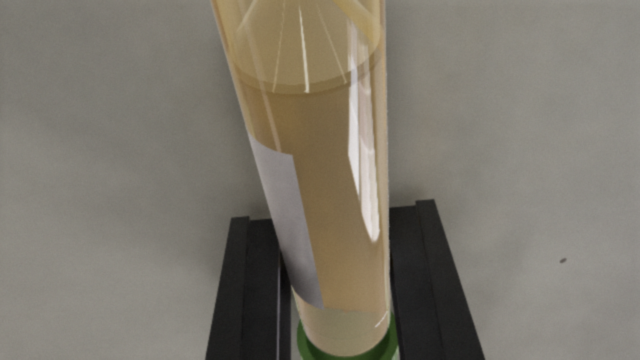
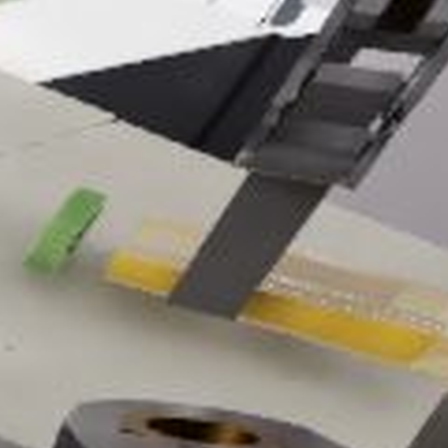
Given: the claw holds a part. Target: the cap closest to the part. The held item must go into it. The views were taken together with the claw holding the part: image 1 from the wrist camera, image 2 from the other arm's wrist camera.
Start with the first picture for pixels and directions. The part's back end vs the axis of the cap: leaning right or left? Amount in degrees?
1 degree left

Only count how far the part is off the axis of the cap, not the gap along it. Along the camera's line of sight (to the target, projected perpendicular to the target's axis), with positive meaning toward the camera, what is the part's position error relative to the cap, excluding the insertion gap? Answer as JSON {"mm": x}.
{"mm": 2.8}

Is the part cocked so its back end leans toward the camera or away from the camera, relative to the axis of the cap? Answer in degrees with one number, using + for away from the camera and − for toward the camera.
-4

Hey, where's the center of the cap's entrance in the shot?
(347, 332)

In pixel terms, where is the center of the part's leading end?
(345, 314)

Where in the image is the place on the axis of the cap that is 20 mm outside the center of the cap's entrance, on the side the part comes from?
(343, 299)

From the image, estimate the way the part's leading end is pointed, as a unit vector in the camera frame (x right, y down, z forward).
[0.11, 0.65, 0.75]

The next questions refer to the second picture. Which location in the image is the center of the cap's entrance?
(79, 236)

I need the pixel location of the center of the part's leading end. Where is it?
(124, 245)

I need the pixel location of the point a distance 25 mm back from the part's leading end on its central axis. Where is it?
(194, 264)

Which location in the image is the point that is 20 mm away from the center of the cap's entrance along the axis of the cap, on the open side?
(130, 255)

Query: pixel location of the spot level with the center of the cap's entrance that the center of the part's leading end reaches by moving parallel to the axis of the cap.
(83, 230)

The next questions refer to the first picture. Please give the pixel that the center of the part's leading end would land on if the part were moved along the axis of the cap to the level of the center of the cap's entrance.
(348, 340)

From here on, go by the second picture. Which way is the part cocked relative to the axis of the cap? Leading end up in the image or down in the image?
down

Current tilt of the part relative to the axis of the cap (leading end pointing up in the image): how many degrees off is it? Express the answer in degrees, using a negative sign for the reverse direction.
-4

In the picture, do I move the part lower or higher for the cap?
Move it lower in the picture.

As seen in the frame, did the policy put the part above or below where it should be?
Above
